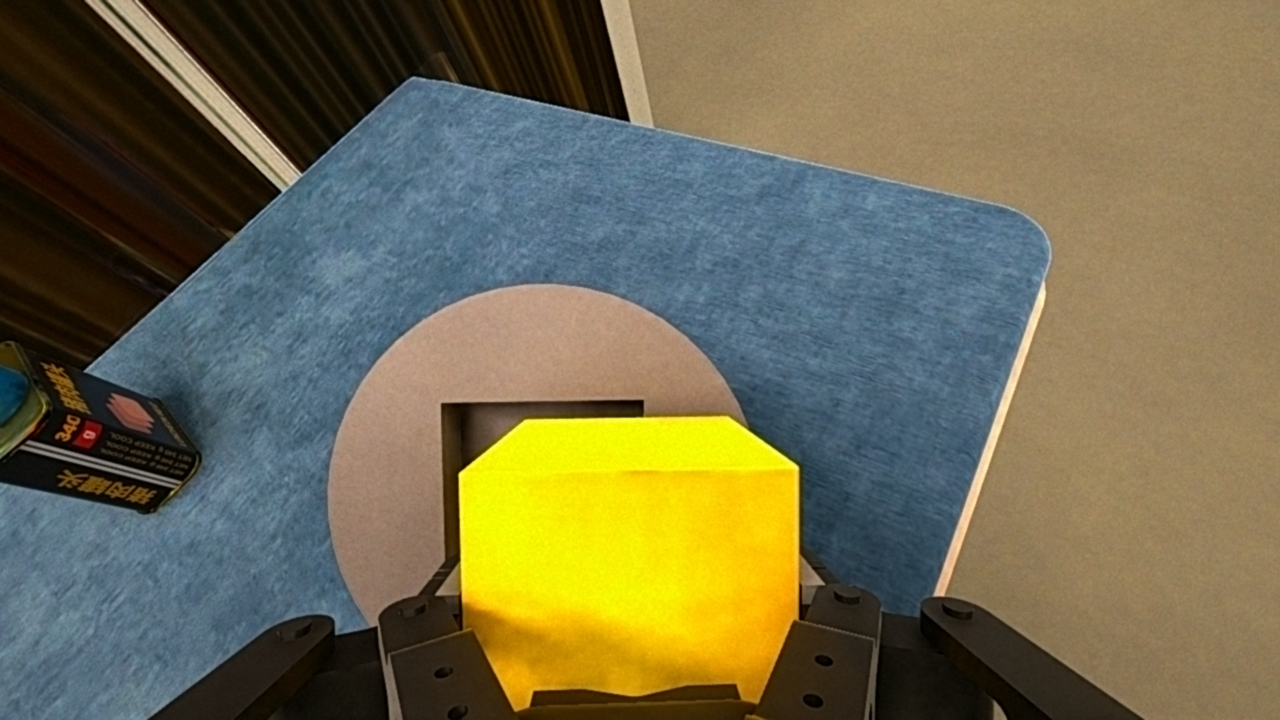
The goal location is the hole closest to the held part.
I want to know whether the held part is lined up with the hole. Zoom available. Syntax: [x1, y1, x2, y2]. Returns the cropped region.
[260, 50, 930, 720]
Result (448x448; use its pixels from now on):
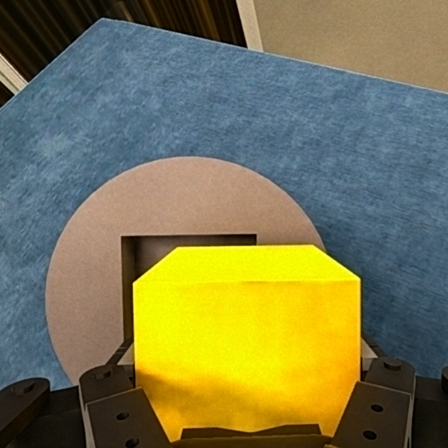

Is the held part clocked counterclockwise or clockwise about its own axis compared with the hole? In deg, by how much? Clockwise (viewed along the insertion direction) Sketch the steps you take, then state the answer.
Across its leading end, its midline runs from x=178, y=314 to x=313, y=311
Matched to the hole, that would run from x=178, y=315 to x=313, y=311
So it's rolled about 0°
Final answer: 0 degrees

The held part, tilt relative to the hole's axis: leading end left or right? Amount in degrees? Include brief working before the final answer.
Leading end at x=246, y=313
50 mm back along its center line: x=248, y=361
If it were straight, that would be at x=244, y=360
The difference has a component of 4.0 px right
At about 2.74 px/mm, that's 4.0 / 2.74 = 1.5 mm
Its rear end leans asin(1.5 / 50) = 2° that way, so its leading end points left
Final answer: left, 2 degrees
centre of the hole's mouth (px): x=190, y=302
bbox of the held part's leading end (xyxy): [177, 244, 314, 381]
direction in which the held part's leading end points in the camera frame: [-0.03, -0.04, 1.00]
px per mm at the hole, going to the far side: 1.9
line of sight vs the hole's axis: 20 degrees
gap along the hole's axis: 2.2 mm
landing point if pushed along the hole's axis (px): x=246, y=311
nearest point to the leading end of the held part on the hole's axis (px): x=189, y=303
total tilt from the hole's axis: 2 degrees
